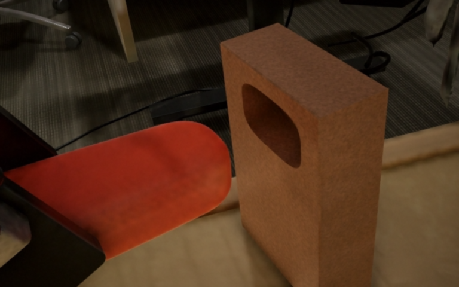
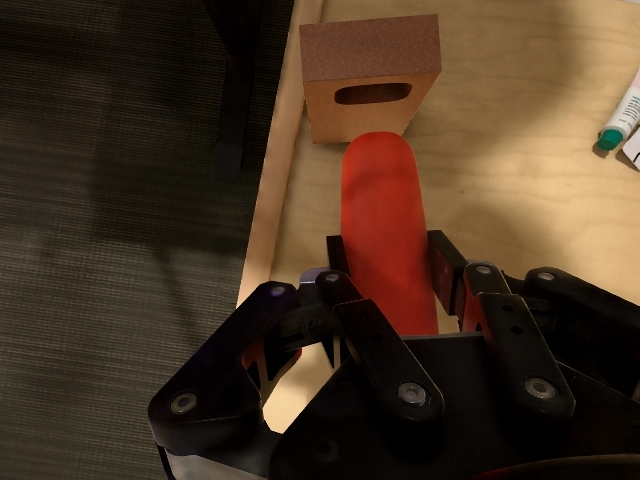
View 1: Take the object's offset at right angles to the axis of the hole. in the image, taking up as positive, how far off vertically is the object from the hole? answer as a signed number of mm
-2.4 mm
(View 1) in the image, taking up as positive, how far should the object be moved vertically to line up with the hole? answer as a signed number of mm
+2.4 mm
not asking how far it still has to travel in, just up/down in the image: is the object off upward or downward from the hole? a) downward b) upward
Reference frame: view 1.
a
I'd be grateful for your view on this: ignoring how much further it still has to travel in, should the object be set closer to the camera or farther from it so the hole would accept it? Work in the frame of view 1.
closer
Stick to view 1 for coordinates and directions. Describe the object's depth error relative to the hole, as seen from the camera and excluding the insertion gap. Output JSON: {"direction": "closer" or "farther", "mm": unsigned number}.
{"direction": "farther", "mm": 1.4}
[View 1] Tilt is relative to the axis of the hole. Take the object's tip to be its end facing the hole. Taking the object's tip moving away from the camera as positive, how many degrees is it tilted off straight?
1.6°
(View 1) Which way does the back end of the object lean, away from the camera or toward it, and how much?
Toward the camera, 1.6 degrees.
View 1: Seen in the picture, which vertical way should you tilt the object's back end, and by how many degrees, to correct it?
Down, 2.4°
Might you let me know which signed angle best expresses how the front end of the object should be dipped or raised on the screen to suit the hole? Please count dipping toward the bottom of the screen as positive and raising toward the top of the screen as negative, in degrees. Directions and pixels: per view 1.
-2.4°
